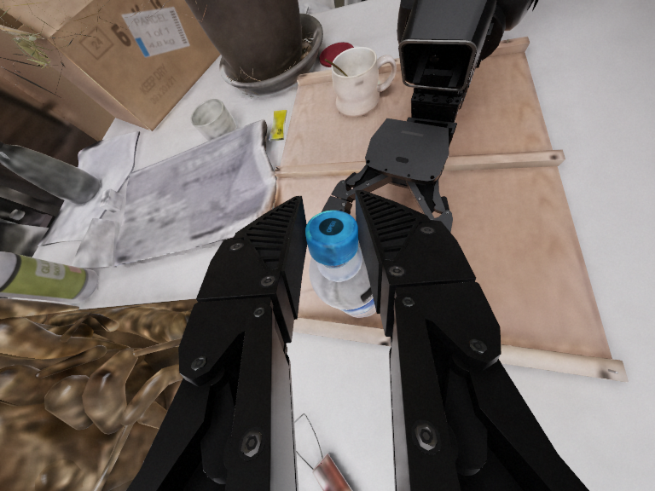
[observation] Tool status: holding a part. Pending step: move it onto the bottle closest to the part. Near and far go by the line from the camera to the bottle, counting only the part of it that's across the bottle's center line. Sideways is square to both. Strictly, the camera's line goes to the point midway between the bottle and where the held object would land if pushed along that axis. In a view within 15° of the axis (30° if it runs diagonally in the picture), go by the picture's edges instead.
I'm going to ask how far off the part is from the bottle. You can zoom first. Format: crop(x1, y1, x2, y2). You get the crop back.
crop(280, 210, 380, 310)
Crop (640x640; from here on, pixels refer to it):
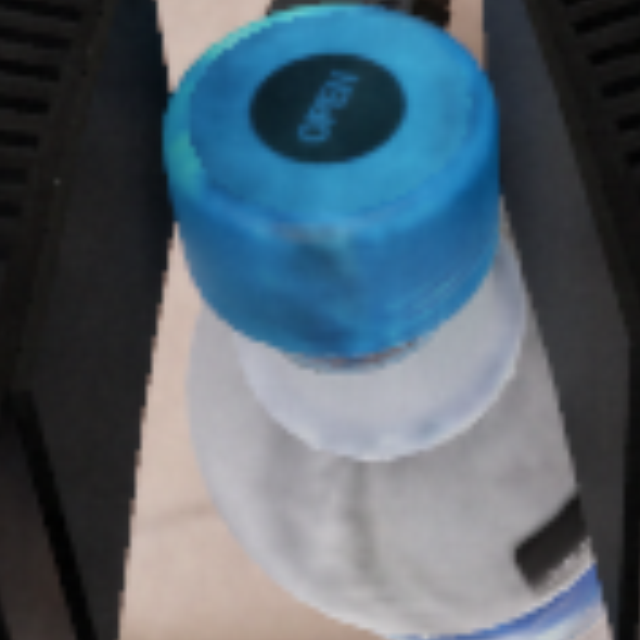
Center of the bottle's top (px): [350, 266]
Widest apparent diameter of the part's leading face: 315 px
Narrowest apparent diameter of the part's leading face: 239 px
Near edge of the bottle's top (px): [407, 368]
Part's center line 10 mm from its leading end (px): [333, 160]
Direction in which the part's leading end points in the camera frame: [0.09, 0.65, 0.76]
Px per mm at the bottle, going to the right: 9.7
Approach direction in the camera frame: [0.22, 0.35, 0.91]
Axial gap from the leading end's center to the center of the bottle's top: 8.4 mm
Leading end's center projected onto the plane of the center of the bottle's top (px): [356, 259]
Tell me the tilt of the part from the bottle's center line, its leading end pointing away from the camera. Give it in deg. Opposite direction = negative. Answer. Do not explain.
-14.5
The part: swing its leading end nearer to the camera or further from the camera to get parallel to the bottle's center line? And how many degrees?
14.5 degrees further
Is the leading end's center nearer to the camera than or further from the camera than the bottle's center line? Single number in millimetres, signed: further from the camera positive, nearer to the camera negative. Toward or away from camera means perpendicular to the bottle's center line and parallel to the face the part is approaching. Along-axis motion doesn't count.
0.4
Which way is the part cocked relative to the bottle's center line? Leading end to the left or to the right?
Left
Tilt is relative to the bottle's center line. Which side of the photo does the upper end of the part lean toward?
The right.
